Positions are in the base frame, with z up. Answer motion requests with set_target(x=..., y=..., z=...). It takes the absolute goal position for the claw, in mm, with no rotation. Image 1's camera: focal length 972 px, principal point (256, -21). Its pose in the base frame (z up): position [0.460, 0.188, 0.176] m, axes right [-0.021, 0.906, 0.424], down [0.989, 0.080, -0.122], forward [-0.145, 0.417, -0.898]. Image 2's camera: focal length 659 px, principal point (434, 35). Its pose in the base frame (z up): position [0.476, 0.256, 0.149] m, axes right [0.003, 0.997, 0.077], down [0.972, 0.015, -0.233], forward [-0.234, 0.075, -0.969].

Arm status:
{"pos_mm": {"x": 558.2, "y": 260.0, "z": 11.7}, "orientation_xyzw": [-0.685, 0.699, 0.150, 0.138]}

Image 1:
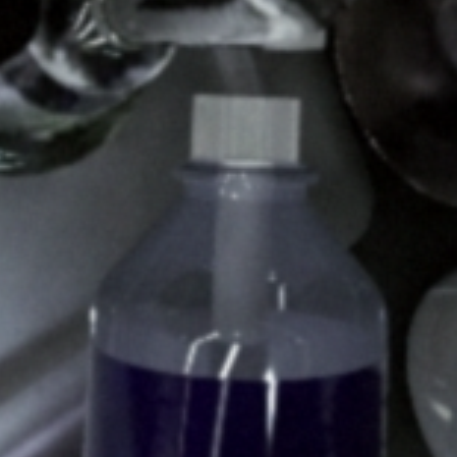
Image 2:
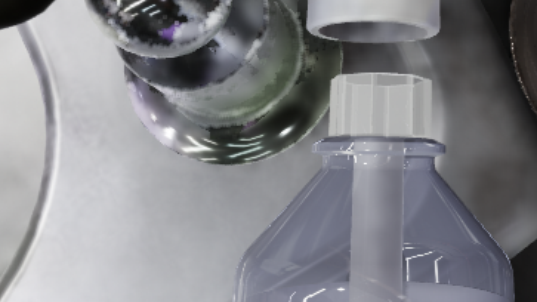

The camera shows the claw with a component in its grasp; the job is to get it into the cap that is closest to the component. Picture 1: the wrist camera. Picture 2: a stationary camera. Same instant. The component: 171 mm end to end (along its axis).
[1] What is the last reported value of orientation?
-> [-0.685, 0.699, 0.150, 0.138]
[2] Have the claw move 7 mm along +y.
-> set_target(x=558.2, y=267.0, z=11.7)
